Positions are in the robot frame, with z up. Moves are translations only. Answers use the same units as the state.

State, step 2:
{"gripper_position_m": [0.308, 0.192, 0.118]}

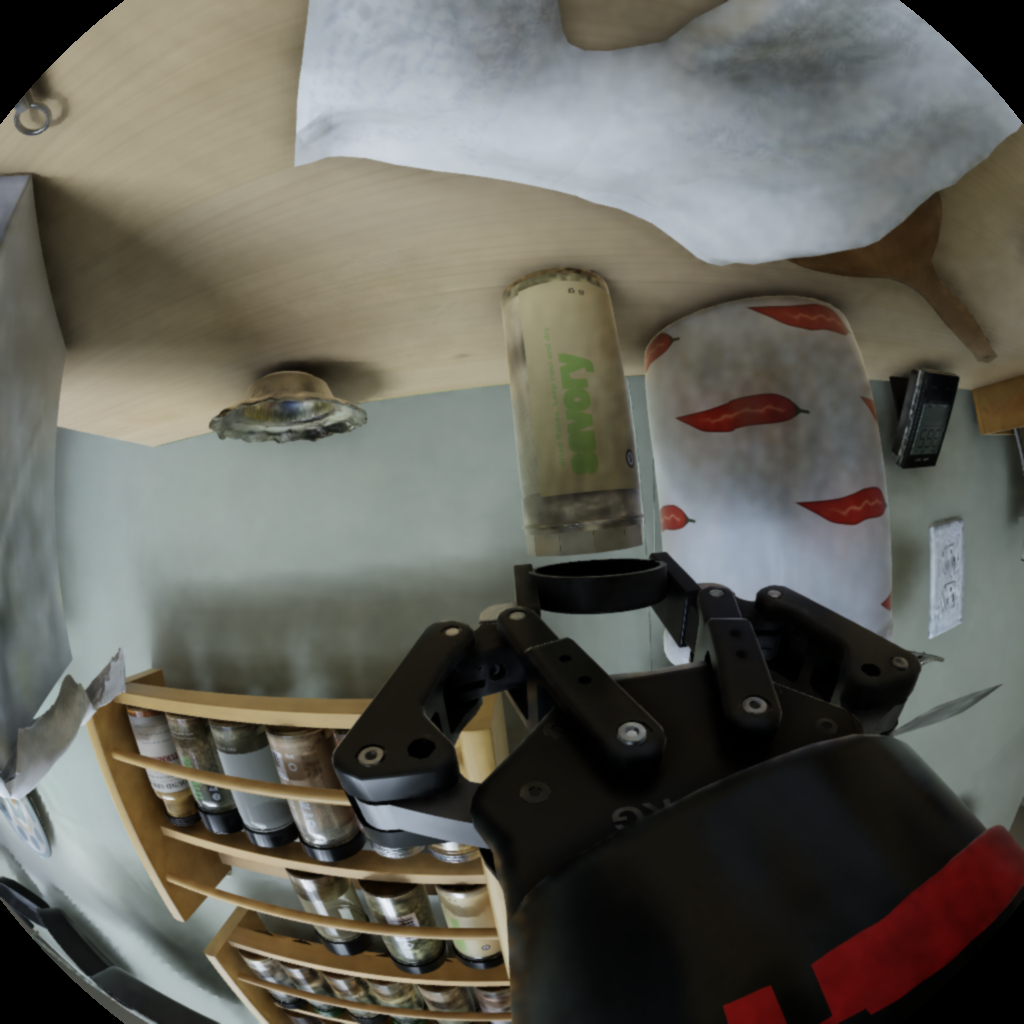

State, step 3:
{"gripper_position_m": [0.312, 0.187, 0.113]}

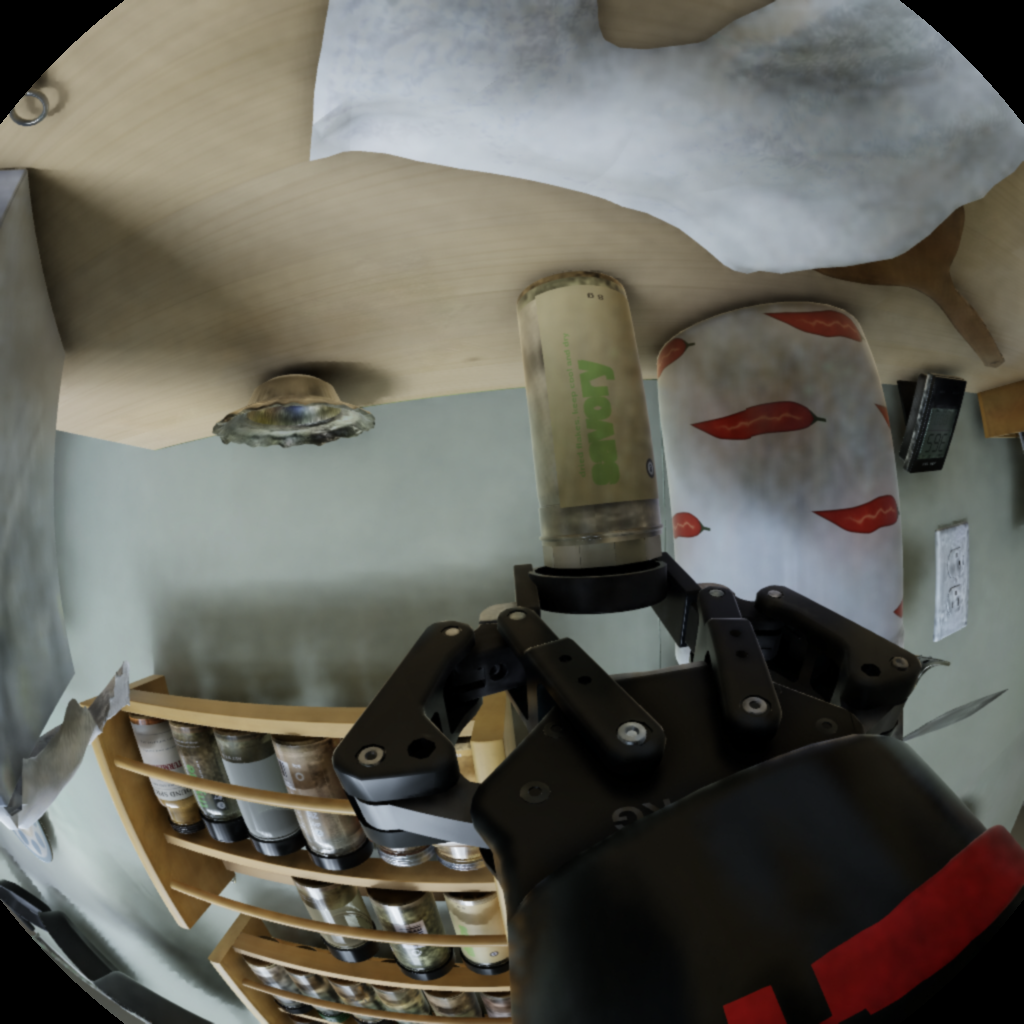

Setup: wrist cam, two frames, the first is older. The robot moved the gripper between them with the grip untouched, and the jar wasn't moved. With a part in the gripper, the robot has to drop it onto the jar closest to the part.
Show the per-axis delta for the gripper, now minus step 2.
[0.004, -0.005, -0.005]
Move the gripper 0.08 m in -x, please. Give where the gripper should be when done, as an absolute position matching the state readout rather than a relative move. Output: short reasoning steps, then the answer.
Now at [0.312, 0.187, 0.113]
Move by [-0.080, 0.000, 0.000]
x: 0.312 - 0.080 = 0.232
y: 0.187 + 0.000 = 0.187
z: 0.113 + 0.000 = 0.113
Answer: [0.232, 0.187, 0.113]
